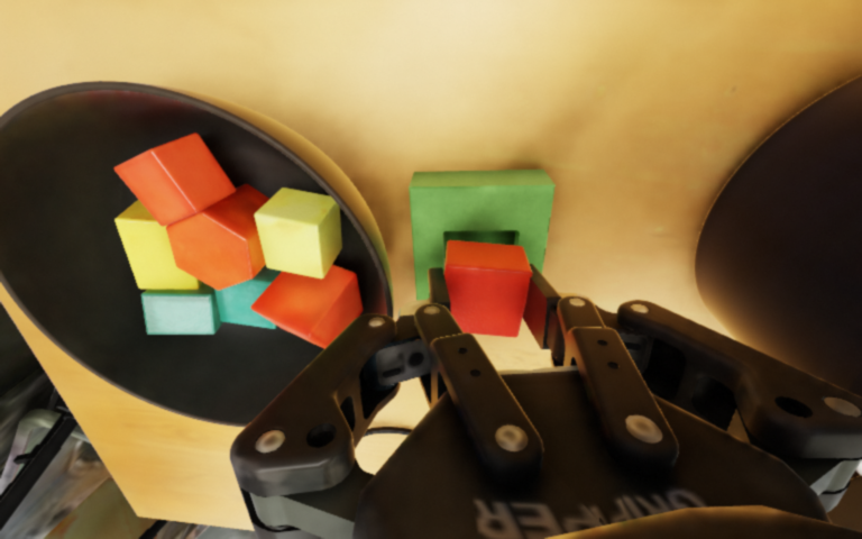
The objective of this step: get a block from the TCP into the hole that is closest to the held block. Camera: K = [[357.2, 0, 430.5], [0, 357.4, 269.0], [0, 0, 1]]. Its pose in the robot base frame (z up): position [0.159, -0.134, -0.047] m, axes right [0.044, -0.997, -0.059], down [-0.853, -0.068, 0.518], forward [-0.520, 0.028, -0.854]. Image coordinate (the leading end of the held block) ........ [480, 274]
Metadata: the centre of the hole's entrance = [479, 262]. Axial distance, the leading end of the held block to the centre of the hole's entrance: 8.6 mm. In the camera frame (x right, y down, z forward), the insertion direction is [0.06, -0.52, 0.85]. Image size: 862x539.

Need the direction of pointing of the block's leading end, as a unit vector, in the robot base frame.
[-0.03, -0.01, -1.00]

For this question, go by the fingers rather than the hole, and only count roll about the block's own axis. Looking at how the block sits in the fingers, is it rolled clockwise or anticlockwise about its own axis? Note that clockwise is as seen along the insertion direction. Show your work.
Across its leading end, its midline runs from [444, 271] to [517, 277]
Square in the fingers, that would run from [444, 273] to [517, 274]
So it's rolled about 5° clockwise
=> Clockwise

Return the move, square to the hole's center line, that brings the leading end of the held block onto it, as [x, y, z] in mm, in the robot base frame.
[1.5, 0.1, 0.0]

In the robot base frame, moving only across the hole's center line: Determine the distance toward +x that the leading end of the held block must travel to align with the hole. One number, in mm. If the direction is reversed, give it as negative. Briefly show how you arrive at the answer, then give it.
Move to the right ≈ 0.2 mm, along [0.21, -0.98, 0.00]
Move away from the viewer ≈ -1.5 mm, along [-0.98, -0.21, 0.00]
x: 0.2 × 0.21 + -1.5 × -0.98 = 1.5 mm
=> 1.5

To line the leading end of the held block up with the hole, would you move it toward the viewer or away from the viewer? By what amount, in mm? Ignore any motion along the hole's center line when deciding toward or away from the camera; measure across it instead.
Toward, 1.5 mm

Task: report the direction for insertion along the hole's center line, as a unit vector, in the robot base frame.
[0.00, 0.00, -1.00]

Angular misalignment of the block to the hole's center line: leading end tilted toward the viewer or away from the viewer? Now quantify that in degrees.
Away, 2 deg

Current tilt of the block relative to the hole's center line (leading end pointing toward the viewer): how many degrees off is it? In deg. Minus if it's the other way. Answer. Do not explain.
-2

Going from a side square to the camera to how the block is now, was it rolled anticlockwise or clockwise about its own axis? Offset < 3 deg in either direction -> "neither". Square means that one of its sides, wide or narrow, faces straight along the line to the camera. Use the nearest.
Clockwise
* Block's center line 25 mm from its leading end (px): [483, 303]
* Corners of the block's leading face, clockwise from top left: [447, 238], [524, 245], [511, 306], [441, 300]
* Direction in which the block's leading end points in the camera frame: [0.07, -0.49, 0.87]
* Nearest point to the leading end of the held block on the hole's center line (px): [480, 271]
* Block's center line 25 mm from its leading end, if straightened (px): [484, 304]
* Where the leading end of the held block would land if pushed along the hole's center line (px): [479, 265]
